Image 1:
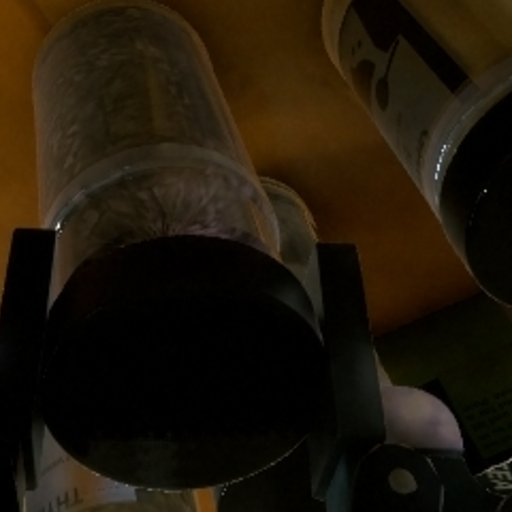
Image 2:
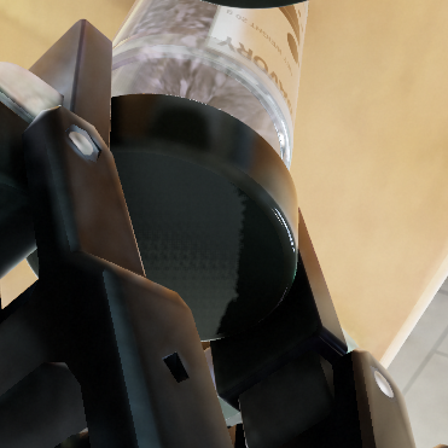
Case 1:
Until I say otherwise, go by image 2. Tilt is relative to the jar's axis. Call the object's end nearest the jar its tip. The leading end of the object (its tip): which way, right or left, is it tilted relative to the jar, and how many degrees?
Left, 4°
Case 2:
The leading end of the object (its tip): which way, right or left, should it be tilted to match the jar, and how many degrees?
Right, 4°
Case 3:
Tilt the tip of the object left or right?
Right
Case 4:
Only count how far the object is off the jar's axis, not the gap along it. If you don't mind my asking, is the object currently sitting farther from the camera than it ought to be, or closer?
closer
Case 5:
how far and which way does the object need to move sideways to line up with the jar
0.8 mm left
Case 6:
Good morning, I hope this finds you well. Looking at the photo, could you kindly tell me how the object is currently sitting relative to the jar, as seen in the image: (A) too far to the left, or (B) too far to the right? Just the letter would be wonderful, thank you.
B
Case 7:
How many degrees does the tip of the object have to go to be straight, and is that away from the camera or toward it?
3°, away from the camera
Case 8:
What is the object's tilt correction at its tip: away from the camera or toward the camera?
The tip needs 3° away from the camera.
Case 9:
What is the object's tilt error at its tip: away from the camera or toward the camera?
The tip is off by 3° toward the camera.
